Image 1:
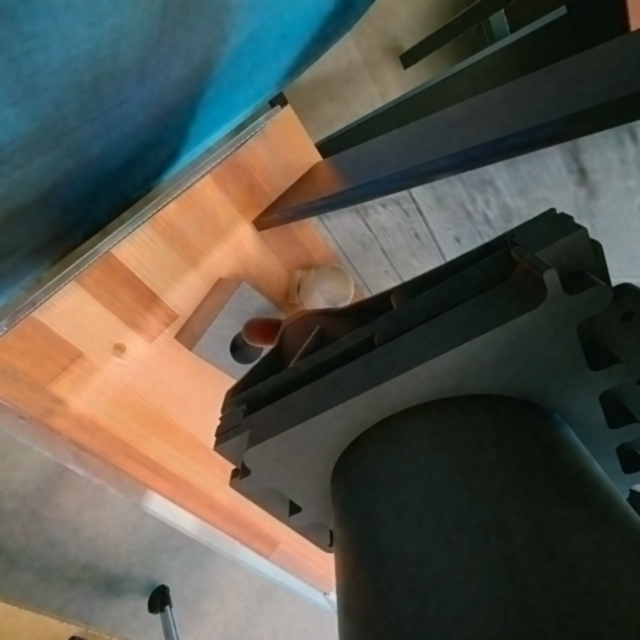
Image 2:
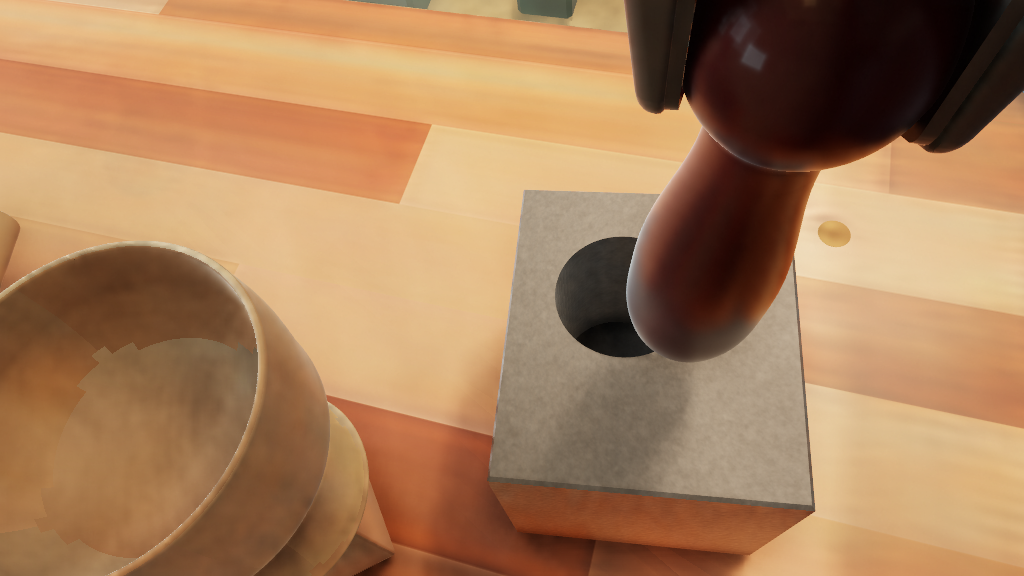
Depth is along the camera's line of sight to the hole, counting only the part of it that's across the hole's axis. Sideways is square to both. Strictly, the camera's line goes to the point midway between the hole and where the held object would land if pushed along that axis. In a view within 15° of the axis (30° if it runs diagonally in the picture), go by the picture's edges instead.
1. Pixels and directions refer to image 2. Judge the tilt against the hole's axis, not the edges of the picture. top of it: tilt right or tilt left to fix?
left
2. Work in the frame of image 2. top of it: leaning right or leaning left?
right
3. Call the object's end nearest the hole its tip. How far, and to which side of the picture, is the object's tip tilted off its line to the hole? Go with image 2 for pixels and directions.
2.3° to the left
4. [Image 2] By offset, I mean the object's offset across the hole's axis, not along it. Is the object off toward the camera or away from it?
toward
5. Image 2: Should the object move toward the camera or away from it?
away
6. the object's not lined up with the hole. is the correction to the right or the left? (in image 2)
to the left
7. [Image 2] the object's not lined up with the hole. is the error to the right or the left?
to the right
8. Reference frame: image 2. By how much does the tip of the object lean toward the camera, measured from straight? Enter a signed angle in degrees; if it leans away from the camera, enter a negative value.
-8.4°
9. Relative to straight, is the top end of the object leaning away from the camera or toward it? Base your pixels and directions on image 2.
It leans 8.4 degrees toward the camera.
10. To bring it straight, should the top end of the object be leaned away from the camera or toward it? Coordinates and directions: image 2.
Lean it 8.4 degrees away from the camera.
